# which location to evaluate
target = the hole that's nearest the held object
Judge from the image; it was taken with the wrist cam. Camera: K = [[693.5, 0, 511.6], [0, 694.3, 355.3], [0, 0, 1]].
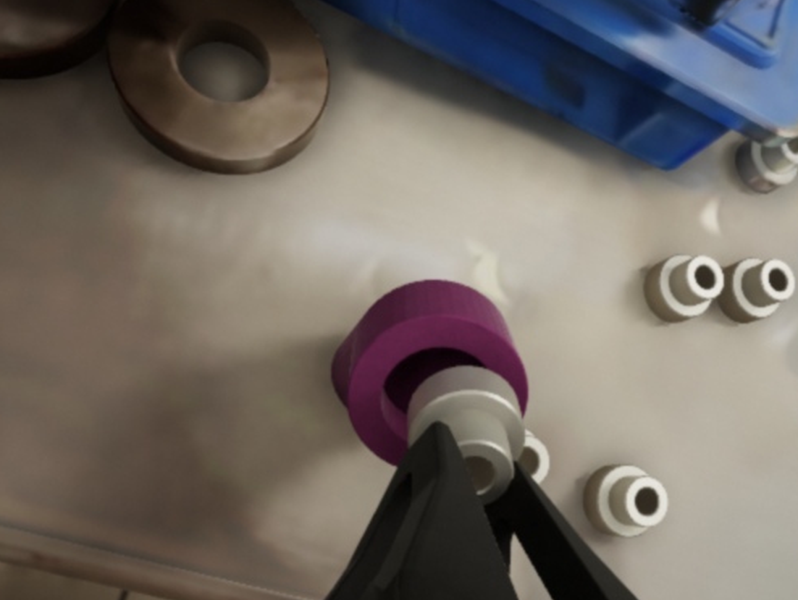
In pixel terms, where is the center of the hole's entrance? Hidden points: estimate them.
x=439, y=399
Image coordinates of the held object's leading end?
x=463, y=414
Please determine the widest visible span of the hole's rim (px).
116 px
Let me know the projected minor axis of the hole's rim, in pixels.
101 px
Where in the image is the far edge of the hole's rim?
x=447, y=448
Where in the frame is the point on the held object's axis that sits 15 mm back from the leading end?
x=468, y=448
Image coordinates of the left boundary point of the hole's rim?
x=381, y=409
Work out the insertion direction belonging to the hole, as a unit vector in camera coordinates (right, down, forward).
[-0.16, -0.42, 0.89]
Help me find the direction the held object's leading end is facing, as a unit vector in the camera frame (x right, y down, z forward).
[-0.14, -0.48, 0.87]
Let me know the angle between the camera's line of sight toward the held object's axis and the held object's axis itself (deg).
33.6°
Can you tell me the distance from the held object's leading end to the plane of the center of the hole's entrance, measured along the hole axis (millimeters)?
11 mm
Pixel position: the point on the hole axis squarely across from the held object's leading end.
x=442, y=419
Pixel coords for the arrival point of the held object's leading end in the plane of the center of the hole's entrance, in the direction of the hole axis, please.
x=460, y=395
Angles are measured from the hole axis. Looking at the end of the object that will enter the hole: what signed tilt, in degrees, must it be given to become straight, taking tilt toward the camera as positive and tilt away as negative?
-3.3°
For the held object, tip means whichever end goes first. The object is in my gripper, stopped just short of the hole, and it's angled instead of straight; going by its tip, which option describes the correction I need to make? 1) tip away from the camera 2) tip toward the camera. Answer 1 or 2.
1
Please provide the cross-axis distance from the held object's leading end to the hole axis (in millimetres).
6 mm
